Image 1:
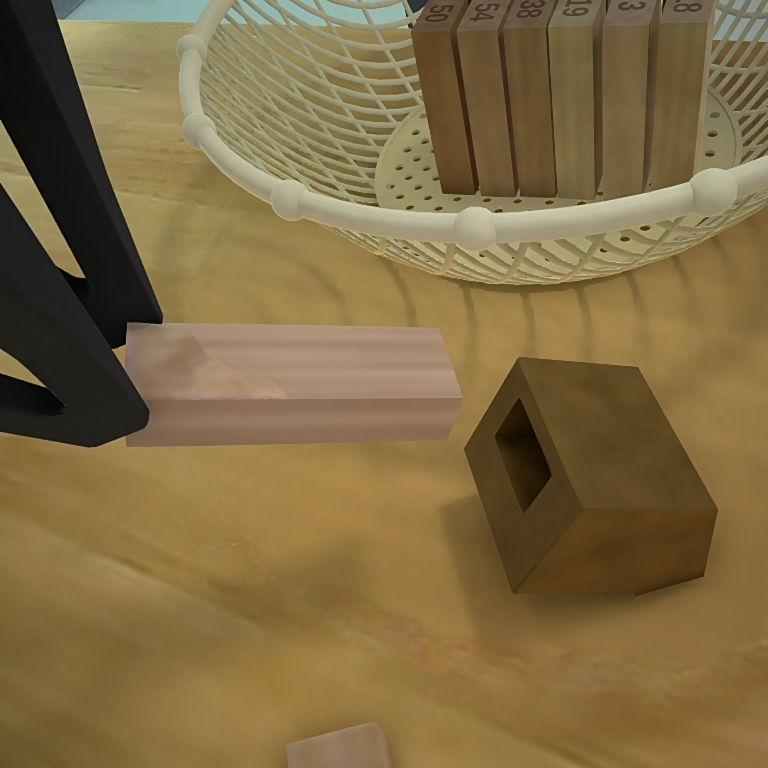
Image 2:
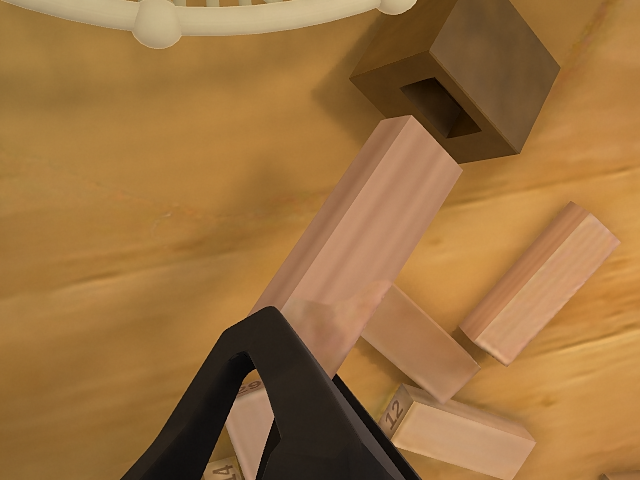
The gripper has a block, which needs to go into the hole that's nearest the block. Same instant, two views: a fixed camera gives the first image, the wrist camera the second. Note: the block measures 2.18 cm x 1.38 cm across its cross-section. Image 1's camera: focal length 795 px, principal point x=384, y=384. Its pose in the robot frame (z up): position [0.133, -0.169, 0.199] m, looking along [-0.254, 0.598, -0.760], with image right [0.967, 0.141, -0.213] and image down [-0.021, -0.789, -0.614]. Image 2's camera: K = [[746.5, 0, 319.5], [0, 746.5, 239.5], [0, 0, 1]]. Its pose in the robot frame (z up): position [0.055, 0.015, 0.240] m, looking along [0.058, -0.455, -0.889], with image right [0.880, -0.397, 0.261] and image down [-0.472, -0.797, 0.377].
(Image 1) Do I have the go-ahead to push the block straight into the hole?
Not yet. Swing the block's rear end 3.6° toward the top of the picture and 5.6° nearer to the camera, pivoting on its leading end. Move the block 15.2 mm toward the bottom of the picture and 4.6 mm further from the camera. Then slide it straight in.
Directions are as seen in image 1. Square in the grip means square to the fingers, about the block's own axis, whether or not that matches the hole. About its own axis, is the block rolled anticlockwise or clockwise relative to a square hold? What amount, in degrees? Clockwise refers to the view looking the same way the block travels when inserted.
Anticlockwise, 7.6°
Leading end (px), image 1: x=443, y=383
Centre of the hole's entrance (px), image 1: x=521, y=454
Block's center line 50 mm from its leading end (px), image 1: x=209, y=383
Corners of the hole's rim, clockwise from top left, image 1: x=519, y=395, x=552, y=475, x=523, y=515, x=494, y=436
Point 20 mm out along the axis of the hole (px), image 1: x=443, y=451
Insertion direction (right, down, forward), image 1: [0.93, 0.06, 0.36]
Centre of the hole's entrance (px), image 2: x=440, y=109
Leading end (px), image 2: x=422, y=144
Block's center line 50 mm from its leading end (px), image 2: x=319, y=302
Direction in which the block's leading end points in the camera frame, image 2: [0.54, -0.80, 0.28]
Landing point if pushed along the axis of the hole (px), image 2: x=457, y=80
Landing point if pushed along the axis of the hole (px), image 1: x=534, y=389
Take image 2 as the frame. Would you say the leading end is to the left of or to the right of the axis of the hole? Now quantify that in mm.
Right, 0.2 mm
